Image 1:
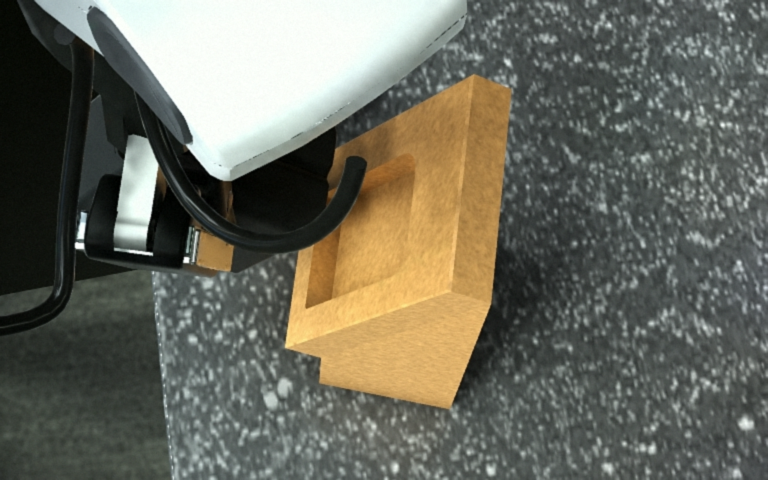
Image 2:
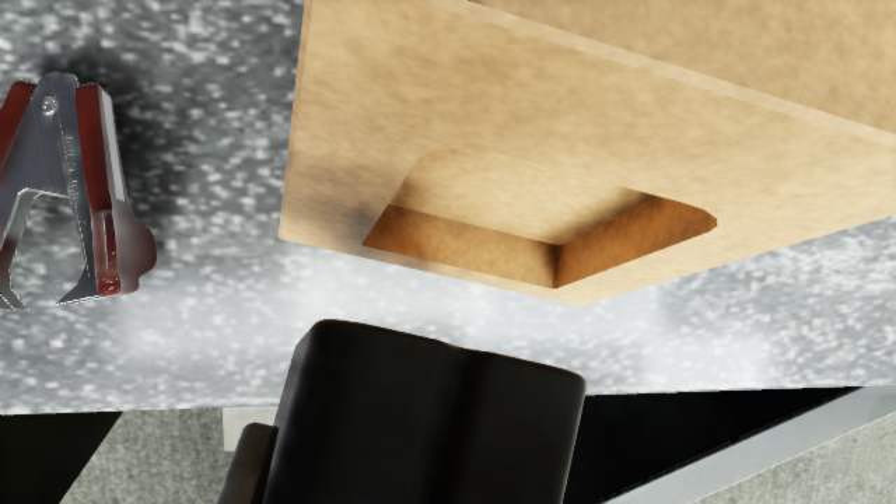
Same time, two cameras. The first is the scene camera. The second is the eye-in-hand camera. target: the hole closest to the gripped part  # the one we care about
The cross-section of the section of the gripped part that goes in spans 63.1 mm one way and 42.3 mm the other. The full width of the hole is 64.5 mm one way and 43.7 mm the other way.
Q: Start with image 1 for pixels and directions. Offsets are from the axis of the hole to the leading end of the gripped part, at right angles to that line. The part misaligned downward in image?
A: No
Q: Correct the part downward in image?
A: Yes
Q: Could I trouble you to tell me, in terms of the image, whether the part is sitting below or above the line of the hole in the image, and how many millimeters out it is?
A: Above, 3 mm
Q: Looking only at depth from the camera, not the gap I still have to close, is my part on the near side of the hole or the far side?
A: It's on the far side.
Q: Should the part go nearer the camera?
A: Yes
